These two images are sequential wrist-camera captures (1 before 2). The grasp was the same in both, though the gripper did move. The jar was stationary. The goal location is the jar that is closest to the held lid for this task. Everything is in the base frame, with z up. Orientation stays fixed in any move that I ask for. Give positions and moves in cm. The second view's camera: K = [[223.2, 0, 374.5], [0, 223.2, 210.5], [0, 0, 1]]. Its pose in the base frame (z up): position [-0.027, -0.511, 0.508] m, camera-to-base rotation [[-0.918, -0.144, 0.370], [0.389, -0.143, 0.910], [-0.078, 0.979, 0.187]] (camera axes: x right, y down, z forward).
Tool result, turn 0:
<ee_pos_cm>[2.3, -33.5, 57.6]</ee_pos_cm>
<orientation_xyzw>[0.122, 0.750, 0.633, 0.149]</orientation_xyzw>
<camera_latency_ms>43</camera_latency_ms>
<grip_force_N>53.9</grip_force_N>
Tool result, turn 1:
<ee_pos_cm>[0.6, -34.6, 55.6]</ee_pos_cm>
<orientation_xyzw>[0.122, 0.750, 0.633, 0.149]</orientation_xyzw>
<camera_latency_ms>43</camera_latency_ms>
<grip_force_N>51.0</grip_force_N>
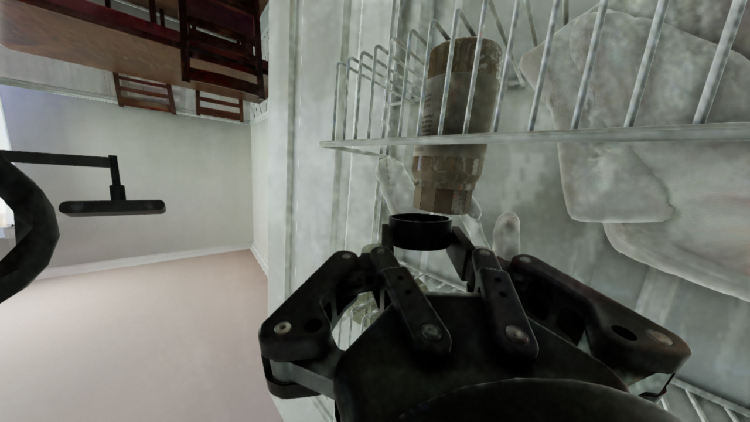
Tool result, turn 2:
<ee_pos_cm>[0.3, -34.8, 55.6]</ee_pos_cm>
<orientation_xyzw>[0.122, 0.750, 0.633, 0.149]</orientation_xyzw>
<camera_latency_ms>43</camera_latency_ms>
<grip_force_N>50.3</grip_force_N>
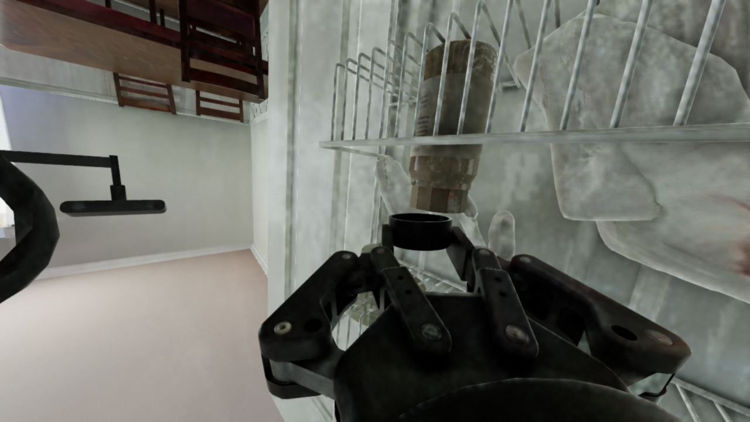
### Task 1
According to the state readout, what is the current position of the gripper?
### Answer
[0.3, -34.8, 55.6]
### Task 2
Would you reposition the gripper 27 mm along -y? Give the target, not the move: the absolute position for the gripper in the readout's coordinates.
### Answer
[0.3, -37.5, 55.6]
